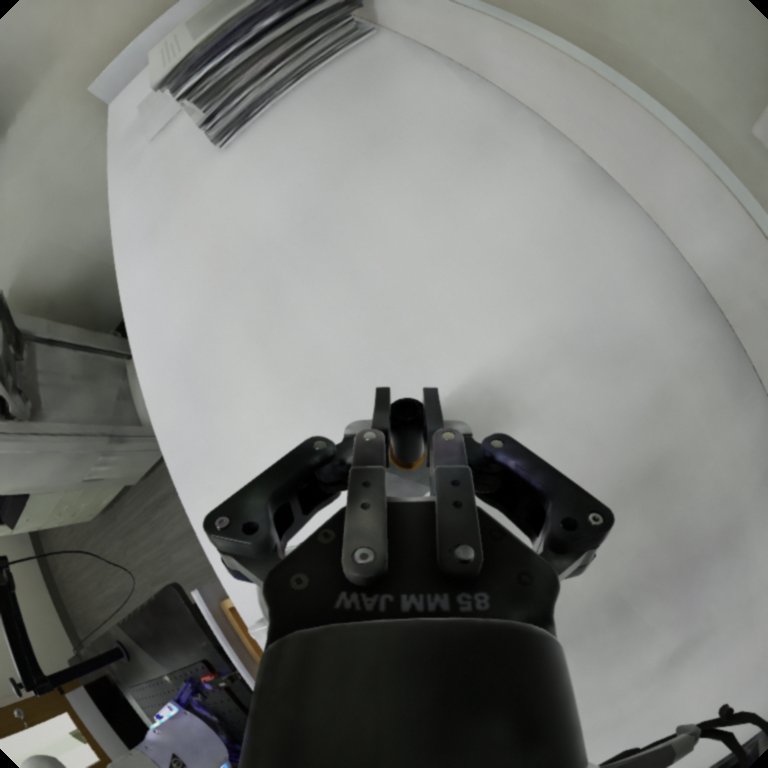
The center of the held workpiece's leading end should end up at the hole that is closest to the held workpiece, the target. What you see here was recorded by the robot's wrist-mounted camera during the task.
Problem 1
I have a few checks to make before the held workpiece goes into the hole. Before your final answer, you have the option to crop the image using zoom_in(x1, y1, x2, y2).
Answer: zoom_in(360, 370, 490, 500)
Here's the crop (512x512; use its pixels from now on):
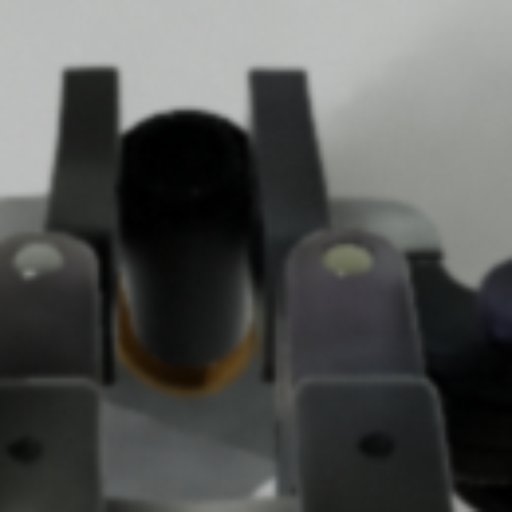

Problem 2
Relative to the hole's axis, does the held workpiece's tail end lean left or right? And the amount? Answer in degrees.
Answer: 19.1 degrees left

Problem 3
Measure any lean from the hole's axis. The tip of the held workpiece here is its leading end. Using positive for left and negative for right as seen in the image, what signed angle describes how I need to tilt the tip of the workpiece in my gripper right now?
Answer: 19.1°

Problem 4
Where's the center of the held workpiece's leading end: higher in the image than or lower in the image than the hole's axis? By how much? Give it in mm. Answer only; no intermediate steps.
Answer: 7.4 mm lower

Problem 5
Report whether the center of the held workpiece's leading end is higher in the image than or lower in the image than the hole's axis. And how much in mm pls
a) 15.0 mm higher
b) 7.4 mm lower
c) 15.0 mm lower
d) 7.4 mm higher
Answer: b

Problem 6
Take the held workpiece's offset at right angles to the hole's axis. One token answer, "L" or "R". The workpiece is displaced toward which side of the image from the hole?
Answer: L

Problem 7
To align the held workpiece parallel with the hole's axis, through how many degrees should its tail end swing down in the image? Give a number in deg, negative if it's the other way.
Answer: 12.9

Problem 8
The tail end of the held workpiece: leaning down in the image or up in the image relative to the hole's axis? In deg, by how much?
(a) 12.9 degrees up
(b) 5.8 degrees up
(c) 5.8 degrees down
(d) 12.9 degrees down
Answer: a
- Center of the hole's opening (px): (182, 319)
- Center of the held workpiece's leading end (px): (191, 319)
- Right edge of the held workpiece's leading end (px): (251, 312)
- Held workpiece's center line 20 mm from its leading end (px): (187, 227)
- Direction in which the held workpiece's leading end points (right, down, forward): [0.08, 0.73, 0.68]
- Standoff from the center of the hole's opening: 16.8 mm
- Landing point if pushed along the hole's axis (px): (155, 362)
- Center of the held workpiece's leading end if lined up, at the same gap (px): (219, 273)
